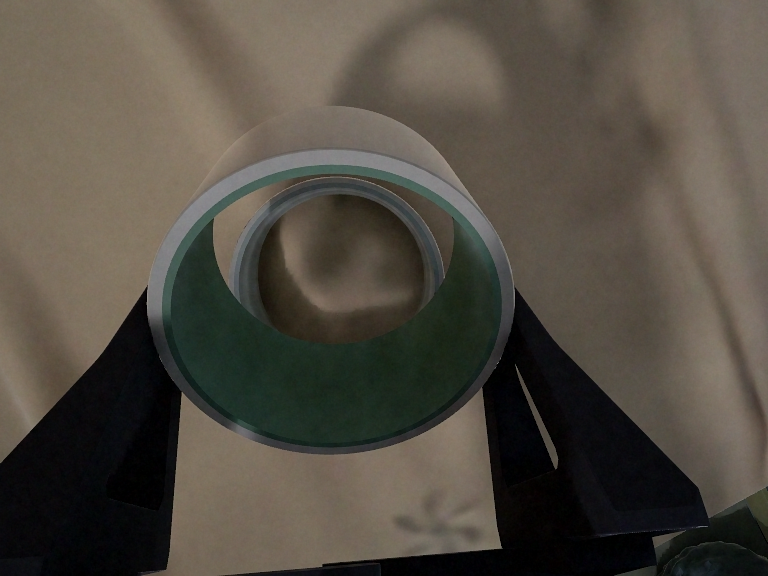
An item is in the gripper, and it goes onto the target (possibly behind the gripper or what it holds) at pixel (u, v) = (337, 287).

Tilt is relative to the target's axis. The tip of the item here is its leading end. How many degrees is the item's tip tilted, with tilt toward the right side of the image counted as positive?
-3.6°
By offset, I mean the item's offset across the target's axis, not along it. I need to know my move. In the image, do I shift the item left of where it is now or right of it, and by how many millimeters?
Left of it, 2.0 mm
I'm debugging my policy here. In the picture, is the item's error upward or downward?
Upward
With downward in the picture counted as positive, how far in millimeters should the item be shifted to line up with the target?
+16.6 mm
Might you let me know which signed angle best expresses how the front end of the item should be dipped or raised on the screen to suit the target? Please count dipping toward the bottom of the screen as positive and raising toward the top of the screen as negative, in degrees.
+23.1°
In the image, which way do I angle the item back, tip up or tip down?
Tip down
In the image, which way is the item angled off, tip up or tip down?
Tip up
